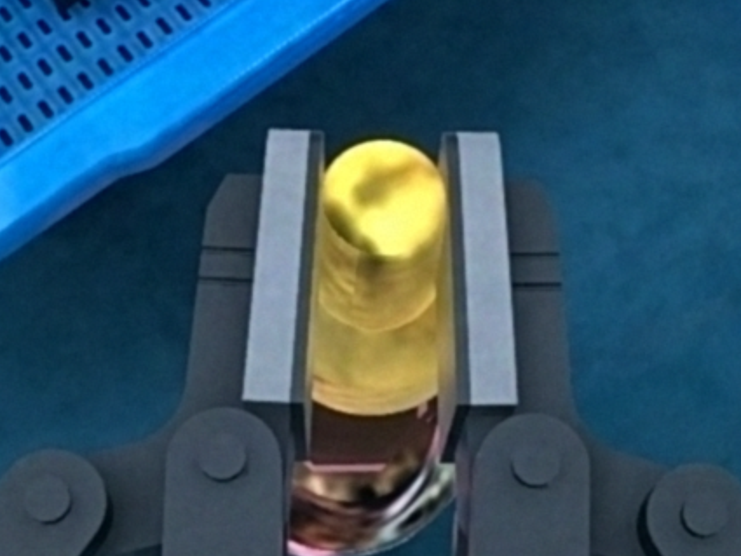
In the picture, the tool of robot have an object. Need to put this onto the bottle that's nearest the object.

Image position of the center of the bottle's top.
(348, 381)
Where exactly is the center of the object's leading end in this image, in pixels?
(370, 308)
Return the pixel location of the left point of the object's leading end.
(259, 309)
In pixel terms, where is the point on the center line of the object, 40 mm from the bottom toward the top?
(382, 212)
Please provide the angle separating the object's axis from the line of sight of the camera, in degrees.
17.7°
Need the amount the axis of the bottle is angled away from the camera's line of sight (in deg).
8.9°
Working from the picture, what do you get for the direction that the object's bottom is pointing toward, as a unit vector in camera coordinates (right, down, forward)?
[0.03, 0.48, 0.88]
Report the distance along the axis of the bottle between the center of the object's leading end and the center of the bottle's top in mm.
Unclear from nearly end-on: probably 0 to 8 mm. A side view would help.
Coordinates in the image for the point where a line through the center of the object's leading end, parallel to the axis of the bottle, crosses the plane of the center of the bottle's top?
(368, 315)
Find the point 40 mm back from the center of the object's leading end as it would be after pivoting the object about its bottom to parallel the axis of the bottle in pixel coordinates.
(387, 240)
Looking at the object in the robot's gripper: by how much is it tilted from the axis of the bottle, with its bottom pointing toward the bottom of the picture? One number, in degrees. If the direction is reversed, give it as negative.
5.2
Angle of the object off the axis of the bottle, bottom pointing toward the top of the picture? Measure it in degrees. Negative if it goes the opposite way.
-5.2
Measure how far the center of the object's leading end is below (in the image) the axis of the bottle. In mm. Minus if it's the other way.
-10.8
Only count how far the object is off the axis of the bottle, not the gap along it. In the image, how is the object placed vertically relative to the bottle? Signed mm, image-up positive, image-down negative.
+10.8 mm
